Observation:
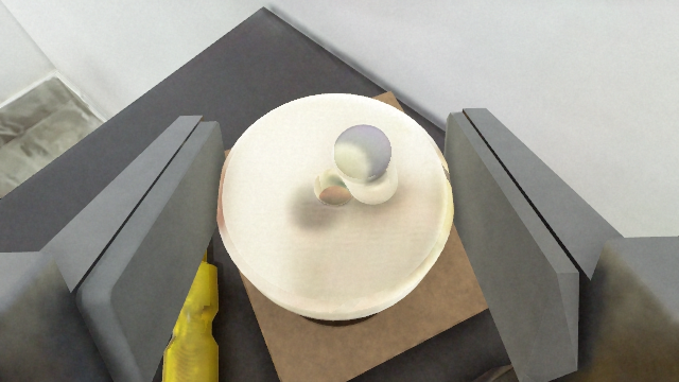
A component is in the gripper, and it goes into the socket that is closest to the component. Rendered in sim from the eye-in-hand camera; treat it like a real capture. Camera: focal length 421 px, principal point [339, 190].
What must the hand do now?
Swing the component's tail end 3° to the right, pivoting on its leading end. Move the component 1.4 mm to the right and 7.1 mm further from the camera. Then push it straight in.
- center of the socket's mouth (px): [337, 256]
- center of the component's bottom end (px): [335, 212]
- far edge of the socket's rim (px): [343, 196]
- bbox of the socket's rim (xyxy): [269, 195, 403, 326]
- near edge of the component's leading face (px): [323, 320]
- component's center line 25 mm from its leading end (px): [332, 148]
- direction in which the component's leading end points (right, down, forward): [0.01, 0.41, 0.91]
